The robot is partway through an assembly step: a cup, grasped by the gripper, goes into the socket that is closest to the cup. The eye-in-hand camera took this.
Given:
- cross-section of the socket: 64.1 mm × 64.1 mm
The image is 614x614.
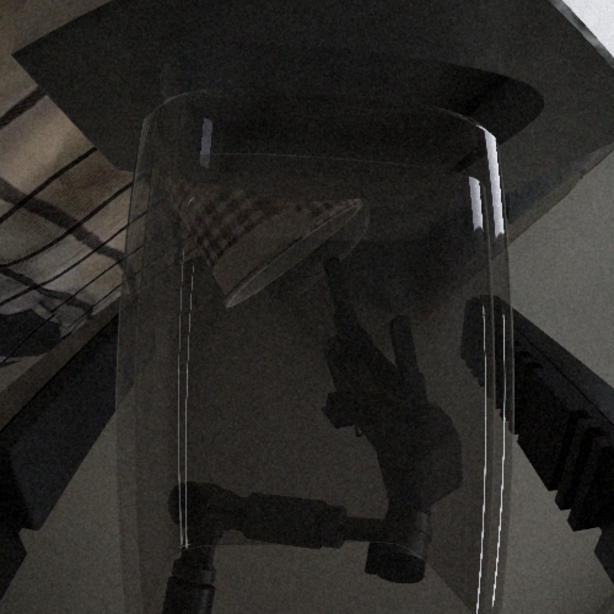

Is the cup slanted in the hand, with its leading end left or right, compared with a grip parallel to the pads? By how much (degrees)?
right, 1 degree
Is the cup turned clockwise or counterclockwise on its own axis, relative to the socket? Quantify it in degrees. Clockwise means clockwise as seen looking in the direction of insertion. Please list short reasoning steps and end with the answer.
Across its leading end, its midline runs from (163, 157) to (449, 174)
Matched to the socket, that would run from (163, 158) to (450, 173)
So it's rolled about 1° clockwise
=> clockwise, 1 degree
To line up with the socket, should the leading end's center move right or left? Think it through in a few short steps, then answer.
Leading end at (311, 162), socket at (340, 133)
Gap along the axis ≈ 6.1 mm
Pushed straight in, it lands at (312, 132)
Its miss has a component of 28.3 px left
Scale that way ≈ 5.18 px/mm
Offset = 28.3 / 5.18 = 5.5 mm
=> right
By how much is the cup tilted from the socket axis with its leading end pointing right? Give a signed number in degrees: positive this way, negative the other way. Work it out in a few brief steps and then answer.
Leading end at (311, 162)
50 mm back along its center line: (306, 430)
If it were straight, that would be at (303, 426)
The difference has a component of 3.9 px right
At about 5.44 px/mm, that's 3.9 / 5.44 = 0.7 mm
Its tail end leans asin(0.7 / 50) = 1° that way, so its leading end points left
=> -1
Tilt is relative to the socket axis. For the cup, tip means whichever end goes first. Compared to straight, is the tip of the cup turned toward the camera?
No
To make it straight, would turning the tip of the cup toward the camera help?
Yes
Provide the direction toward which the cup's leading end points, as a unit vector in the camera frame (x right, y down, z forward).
[0.01, -1.00, 0.08]
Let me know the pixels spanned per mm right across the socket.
5.2
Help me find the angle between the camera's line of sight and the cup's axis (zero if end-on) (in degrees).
69 degrees
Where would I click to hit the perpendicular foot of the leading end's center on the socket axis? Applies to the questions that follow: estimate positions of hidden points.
(339, 163)
